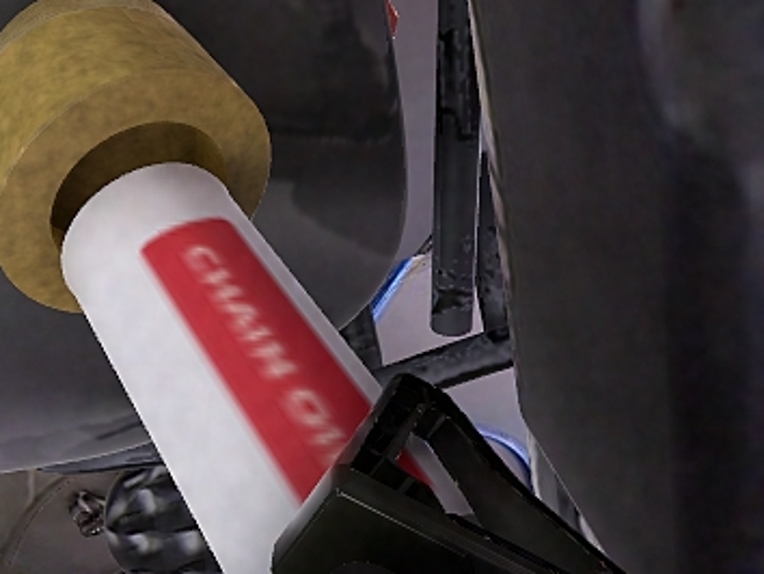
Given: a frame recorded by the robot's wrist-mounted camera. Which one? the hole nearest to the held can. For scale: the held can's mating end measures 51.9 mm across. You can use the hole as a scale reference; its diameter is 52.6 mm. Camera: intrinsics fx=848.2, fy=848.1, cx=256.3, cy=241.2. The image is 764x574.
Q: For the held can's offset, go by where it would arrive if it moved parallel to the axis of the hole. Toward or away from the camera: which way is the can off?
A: Away from the camera
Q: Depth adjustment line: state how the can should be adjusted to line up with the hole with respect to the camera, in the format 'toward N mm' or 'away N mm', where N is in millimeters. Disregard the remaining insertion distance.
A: toward 9.1 mm
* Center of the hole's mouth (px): (142, 203)
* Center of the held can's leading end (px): (148, 237)
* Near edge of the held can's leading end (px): (110, 181)
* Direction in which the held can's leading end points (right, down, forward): [-0.49, -0.62, 0.61]
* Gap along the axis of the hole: 3.5 mm
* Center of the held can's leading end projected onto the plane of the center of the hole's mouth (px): (143, 230)
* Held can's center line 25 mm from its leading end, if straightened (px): (186, 295)
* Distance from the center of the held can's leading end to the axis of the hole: 10.0 mm
